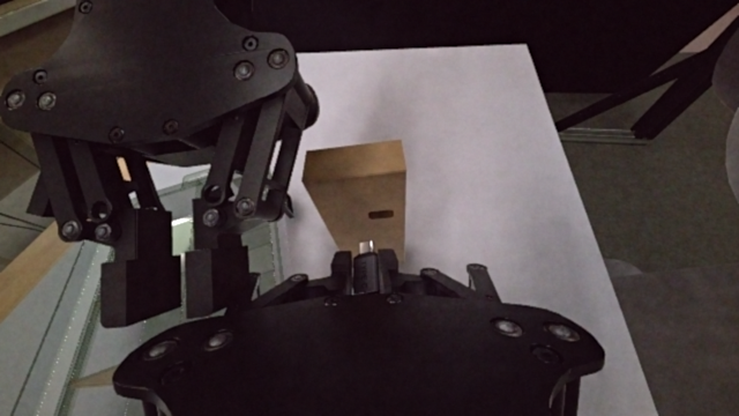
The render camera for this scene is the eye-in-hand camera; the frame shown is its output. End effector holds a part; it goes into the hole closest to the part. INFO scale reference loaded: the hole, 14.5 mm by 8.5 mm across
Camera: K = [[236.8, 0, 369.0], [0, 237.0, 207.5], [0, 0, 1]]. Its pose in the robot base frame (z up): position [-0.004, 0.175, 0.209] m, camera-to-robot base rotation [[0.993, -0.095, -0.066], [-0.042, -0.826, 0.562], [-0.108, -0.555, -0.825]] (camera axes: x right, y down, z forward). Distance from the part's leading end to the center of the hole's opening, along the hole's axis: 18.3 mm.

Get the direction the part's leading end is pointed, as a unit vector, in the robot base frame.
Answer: [0.00, 1.00, 0.00]
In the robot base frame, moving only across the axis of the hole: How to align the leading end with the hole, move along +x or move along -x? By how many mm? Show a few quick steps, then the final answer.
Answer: Move right ≈ 8.9 mm, along [1.00, 0.00, -0.06]
Move to the far side ≈ 3.7 mm, along [-0.06, 0.00, -1.00]
x: 8.9 × 1.0 + 3.7 × -0.06 = 8.7 mm
Answer: 8.7 mm +x
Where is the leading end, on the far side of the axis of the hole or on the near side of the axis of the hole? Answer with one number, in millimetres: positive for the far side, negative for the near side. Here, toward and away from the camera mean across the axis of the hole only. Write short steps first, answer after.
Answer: Leading end at (366, 242), hole at (381, 214)
Gap along the axis ≈ 18.3 mm
Pushed straight in, it lands at (365, 212)
Its miss has a component of 3.5 px to the near side
Scale that way ≈ 0.96 px/mm
Offset = 3.5 / 0.96 = 3.6 mm
Answer: -3.6
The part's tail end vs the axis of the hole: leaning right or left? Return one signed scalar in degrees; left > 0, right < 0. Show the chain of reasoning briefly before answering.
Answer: Leading end at (366, 242)
20 mm back along its center line: (367, 281)
If it were straight, that would be at (367, 280)
The difference has a component of 0.0 px right
At about 2.14 px/mm, that's 0.0 / 2.14 = 0.0 mm
Its tail end leans asin(0.0 / 20) = 0° that way
Answer: 0
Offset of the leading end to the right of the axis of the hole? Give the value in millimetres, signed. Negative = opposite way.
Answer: -8.9
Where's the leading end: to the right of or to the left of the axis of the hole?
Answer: left
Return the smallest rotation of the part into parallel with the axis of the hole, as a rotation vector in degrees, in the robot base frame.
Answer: [0, 0, 0]
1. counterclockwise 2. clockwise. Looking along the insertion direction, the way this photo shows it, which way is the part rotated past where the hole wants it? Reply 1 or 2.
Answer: 1
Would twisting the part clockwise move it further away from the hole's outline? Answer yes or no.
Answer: No
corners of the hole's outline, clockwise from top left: (367, 211), (393, 209), (394, 217), (369, 219)
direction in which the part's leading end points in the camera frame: [-0.04, -0.83, 0.56]
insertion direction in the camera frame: [-0.04, -0.83, 0.56]
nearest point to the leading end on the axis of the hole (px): (383, 244)
